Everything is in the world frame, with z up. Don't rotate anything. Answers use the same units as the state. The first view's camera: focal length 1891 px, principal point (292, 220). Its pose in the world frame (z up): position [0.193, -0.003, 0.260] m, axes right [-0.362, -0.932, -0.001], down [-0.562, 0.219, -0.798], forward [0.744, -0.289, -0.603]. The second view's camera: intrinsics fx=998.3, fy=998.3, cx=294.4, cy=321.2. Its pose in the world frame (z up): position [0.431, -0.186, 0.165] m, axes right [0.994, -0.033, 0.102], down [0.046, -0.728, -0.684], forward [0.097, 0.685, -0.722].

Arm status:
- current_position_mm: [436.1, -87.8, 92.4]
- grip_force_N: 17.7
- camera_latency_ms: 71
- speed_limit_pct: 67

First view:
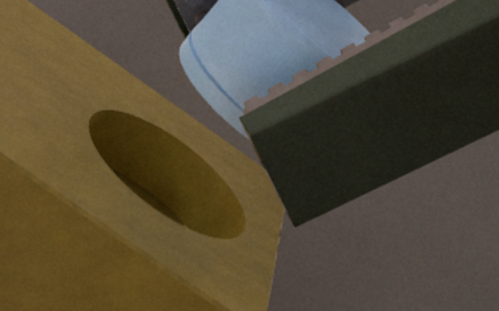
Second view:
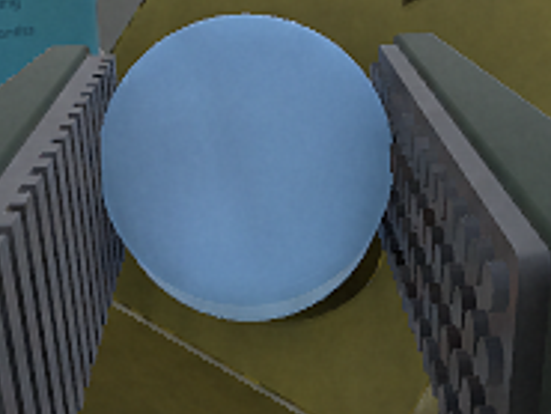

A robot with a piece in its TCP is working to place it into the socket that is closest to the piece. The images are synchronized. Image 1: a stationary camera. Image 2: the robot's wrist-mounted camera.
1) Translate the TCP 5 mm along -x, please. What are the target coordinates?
[431.1, -87.8, 92.4]
